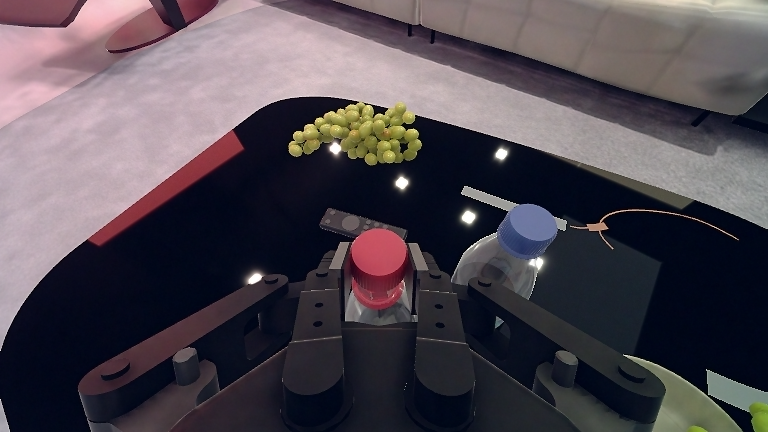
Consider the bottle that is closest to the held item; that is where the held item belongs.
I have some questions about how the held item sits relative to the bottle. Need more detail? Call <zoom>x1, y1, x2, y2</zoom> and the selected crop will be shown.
<zoom>320, 210, 420, 310</zoom>
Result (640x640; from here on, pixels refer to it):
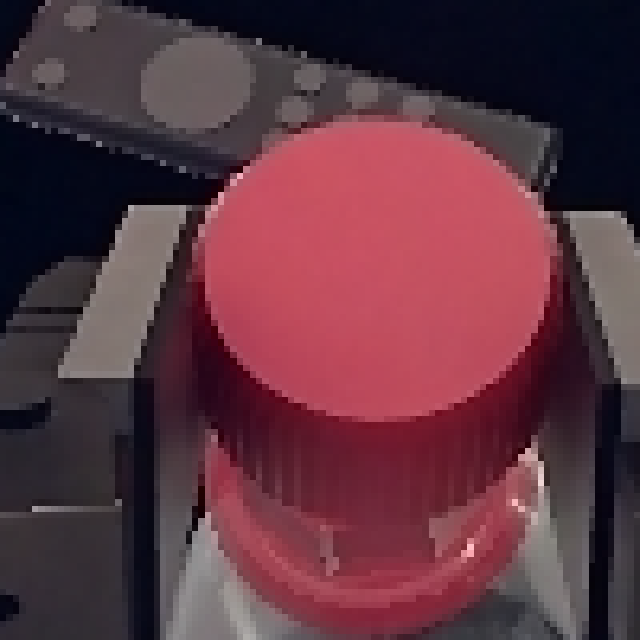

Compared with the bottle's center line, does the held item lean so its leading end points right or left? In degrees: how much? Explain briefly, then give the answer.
Leading end at (375, 357)
10 mm back along its center line: (376, 298)
If it were straight, that would be at (367, 305)
The difference has a component of 10.0 px right
At about 12.43 px/mm, that's 10.0 / 12.43 = 0.8 mm
Its rear end leans asin(0.8 / 10) = 5° that way, so its leading end points left
Final answer: Left, 5 deg

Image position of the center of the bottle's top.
(359, 396)

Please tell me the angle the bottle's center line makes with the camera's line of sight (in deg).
23 deg

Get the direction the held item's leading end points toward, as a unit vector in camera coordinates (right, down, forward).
[-0.02, 0.61, 0.79]

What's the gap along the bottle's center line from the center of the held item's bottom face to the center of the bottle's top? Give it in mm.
6.6 mm

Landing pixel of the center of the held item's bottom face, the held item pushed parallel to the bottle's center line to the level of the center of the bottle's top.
(379, 388)

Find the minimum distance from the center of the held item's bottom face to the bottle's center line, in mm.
2.0 mm
